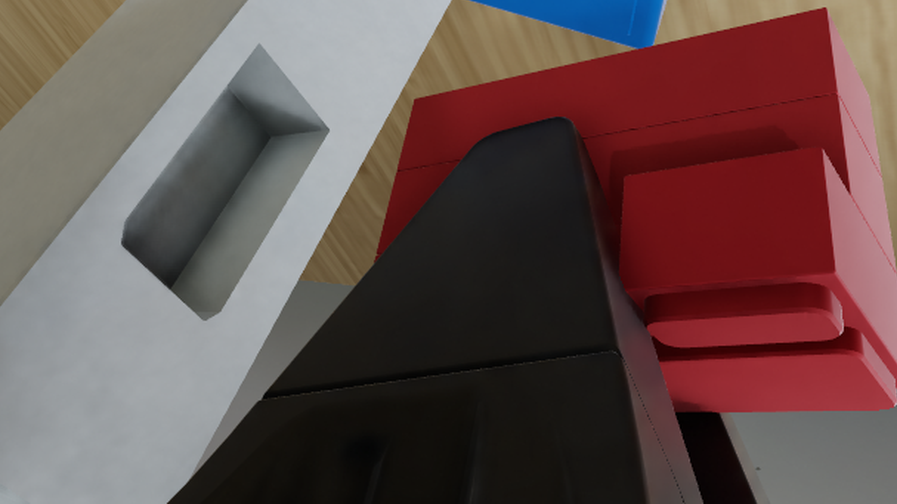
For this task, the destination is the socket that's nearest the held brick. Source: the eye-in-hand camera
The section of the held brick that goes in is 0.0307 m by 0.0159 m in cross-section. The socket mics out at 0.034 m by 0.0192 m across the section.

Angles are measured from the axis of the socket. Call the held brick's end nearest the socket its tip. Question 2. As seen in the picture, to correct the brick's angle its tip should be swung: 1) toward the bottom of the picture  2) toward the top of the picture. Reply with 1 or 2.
2

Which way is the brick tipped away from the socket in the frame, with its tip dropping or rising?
dropping

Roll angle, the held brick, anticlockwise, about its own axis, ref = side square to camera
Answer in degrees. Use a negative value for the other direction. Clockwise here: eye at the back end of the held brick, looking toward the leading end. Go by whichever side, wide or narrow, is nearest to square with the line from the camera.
-28

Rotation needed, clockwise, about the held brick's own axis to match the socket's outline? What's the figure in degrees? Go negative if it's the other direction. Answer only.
+12

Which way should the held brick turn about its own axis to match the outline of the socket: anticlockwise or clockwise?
clockwise

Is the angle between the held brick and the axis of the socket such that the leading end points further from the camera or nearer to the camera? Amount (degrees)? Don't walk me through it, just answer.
nearer, 2°

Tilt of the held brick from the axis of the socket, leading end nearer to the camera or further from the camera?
nearer

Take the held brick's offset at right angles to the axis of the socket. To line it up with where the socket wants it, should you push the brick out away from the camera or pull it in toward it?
Push out

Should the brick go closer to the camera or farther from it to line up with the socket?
Farther

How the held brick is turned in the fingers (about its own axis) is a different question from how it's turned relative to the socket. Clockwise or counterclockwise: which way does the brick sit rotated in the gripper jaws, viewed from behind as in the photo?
Counterclockwise

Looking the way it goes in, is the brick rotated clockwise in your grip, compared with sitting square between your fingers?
No
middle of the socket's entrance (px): (236, 176)
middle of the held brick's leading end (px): (425, 251)
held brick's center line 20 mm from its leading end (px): (584, 231)
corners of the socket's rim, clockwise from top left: (259, 42), (330, 130), (211, 328), (112, 237)
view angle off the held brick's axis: 54°
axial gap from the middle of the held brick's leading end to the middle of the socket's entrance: 35.5 mm
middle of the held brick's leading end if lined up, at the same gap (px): (440, 157)
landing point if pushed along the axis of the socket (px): (214, 255)
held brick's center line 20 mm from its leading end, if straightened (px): (583, 247)
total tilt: 5°
